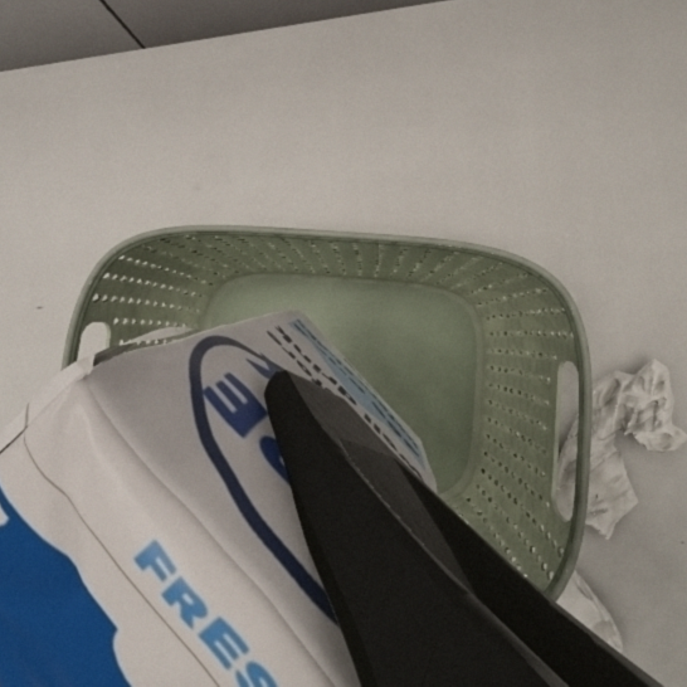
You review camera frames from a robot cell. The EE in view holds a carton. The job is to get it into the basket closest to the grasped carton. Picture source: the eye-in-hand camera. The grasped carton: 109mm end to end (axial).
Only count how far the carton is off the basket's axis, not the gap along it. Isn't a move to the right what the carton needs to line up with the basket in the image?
No

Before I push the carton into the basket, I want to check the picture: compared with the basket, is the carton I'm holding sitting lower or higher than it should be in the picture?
higher

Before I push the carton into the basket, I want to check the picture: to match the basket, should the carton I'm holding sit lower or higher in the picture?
lower

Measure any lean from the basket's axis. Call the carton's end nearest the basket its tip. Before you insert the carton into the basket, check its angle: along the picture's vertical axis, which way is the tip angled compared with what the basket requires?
Up

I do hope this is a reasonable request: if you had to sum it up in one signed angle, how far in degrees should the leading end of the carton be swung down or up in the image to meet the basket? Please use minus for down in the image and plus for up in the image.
-4°
